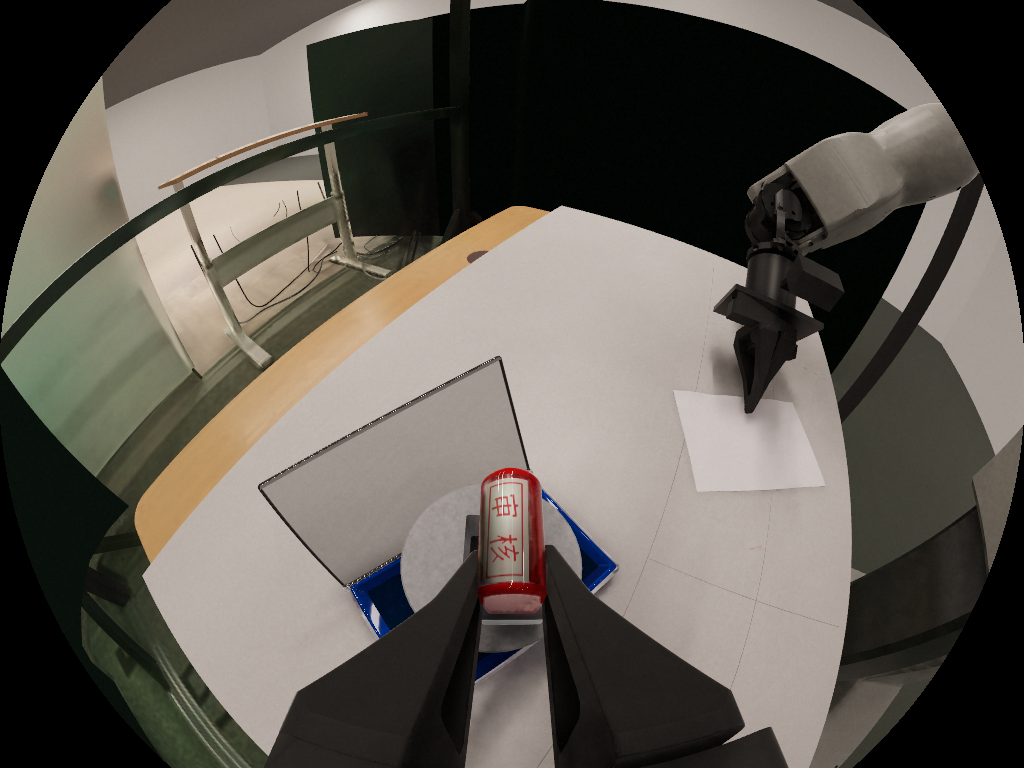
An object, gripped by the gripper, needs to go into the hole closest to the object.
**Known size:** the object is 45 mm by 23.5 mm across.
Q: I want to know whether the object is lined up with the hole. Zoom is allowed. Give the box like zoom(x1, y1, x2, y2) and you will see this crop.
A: zoom(400, 430, 620, 650)
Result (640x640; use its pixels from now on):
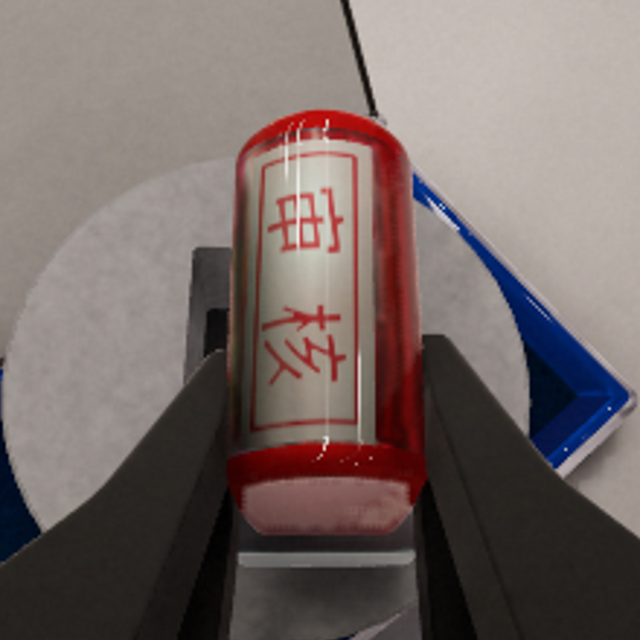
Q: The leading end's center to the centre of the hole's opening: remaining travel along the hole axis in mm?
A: Unclear from nearly end-on: about 0 to 14 mm. A look from the side would settle it.
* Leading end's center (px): [323, 413]
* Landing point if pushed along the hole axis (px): [321, 424]
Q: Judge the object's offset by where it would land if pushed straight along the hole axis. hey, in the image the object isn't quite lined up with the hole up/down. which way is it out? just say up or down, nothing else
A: down
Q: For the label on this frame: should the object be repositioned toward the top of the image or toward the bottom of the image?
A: Top
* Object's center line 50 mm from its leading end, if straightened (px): [341, 307]
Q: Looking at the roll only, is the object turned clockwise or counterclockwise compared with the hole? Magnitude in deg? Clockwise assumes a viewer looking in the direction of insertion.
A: Counterclockwise, 1°
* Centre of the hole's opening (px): [264, 386]
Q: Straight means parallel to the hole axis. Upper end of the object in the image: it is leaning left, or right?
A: left
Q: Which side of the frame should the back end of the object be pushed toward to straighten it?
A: Right
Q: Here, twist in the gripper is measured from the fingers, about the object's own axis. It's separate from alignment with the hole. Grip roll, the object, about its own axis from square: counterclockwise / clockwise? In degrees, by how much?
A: Counterclockwise, 1°
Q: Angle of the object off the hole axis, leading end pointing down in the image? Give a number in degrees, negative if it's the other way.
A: 2
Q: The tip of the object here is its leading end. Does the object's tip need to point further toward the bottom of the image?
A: No
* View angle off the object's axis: 14°
